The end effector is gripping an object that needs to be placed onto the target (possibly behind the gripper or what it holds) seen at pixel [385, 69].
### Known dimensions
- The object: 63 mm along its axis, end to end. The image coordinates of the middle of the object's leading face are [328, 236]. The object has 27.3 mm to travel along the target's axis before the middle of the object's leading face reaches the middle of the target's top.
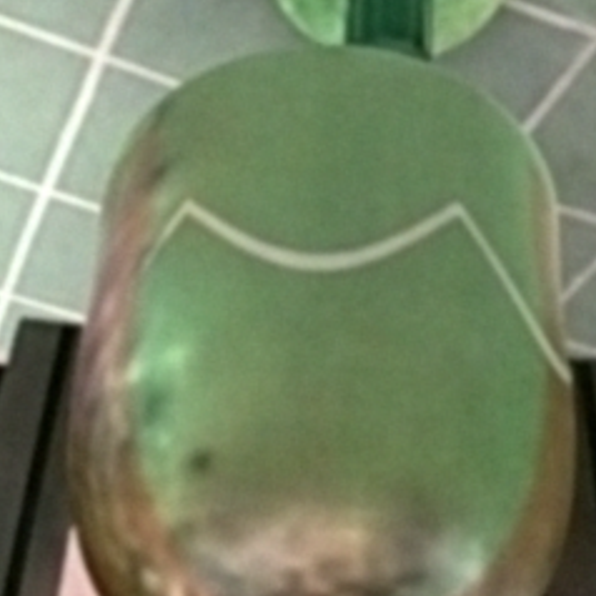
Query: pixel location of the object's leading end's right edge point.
[553, 239]
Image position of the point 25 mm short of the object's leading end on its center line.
[324, 374]
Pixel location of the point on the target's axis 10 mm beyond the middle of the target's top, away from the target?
[384, 120]
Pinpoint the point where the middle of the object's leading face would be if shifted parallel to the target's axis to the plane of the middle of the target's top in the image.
[338, 87]
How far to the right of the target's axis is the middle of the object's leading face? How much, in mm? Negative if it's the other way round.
-6.8
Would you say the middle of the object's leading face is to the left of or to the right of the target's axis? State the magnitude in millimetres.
Left, 6.8 mm
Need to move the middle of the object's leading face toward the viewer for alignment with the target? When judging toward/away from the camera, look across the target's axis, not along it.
Yes
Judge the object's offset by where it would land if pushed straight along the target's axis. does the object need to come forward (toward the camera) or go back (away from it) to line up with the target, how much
forward, 4.3 mm
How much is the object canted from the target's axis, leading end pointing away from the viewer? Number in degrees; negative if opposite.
13
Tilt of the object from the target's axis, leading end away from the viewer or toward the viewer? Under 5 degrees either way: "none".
Away
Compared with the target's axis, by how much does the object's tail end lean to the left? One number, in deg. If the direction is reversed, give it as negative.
-2
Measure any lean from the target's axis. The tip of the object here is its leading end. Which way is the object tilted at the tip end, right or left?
Left
